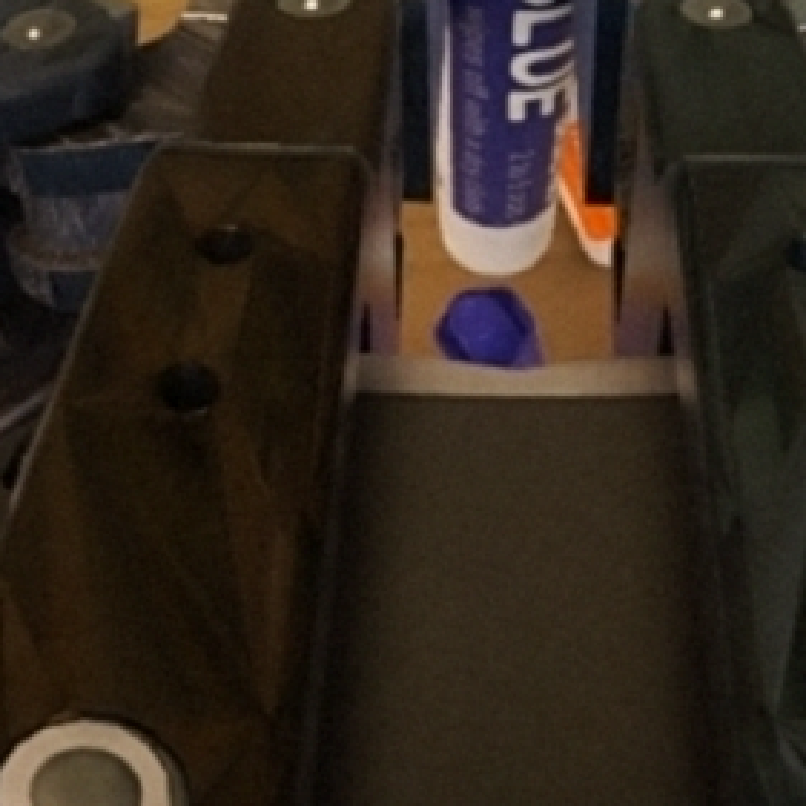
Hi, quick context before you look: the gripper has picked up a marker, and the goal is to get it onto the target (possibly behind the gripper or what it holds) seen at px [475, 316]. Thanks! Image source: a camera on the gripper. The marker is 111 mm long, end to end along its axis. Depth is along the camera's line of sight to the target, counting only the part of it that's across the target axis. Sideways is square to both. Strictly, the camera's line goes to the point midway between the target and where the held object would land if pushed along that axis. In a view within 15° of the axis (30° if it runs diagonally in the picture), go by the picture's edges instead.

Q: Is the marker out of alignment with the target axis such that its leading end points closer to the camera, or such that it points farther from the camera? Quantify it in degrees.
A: Farther, 10 degrees
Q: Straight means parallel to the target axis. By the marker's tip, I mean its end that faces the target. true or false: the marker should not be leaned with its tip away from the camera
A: true
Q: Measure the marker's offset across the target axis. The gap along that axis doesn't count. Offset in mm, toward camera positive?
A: 10 mm
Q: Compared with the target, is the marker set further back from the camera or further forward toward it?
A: Further forward
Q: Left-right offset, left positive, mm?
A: -11 mm
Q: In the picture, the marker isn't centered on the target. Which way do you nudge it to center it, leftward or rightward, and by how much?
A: Leftward, 11 mm
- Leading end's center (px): (496,227)
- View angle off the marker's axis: 26 degrees
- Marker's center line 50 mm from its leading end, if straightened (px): (394,36)
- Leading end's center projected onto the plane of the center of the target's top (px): (552,328)
